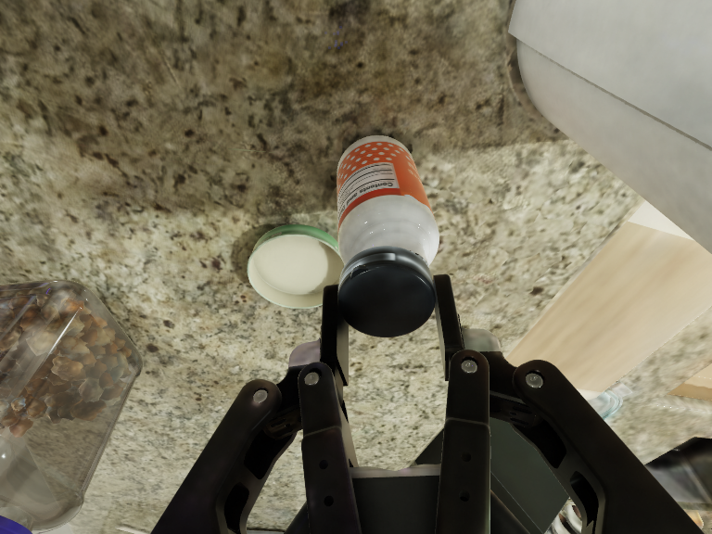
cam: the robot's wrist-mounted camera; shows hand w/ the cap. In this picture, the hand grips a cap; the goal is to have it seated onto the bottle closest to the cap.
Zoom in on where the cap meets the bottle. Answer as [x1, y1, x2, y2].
[300, 160, 480, 340]
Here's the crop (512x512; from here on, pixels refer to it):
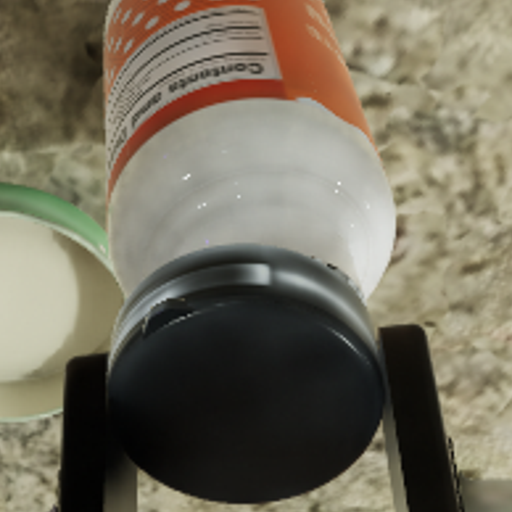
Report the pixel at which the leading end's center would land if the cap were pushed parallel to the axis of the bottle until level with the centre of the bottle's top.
[238, 325]
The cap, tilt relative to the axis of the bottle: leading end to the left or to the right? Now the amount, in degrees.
4° right
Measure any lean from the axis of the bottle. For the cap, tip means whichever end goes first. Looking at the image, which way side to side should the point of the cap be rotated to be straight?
Left
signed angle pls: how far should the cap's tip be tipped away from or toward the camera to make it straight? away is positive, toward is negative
-5°
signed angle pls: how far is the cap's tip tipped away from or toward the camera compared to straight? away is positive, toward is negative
+5°
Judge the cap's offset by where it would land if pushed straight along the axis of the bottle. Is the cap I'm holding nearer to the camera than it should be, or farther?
It's nearer than it should be.
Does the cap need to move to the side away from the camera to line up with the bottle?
Yes
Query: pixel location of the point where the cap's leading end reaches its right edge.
[375, 335]
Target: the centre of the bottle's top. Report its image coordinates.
[268, 331]
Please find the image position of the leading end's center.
[242, 351]
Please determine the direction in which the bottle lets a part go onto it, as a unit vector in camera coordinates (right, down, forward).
[-0.05, -0.65, 0.76]
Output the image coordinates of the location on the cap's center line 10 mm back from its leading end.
[243, 394]
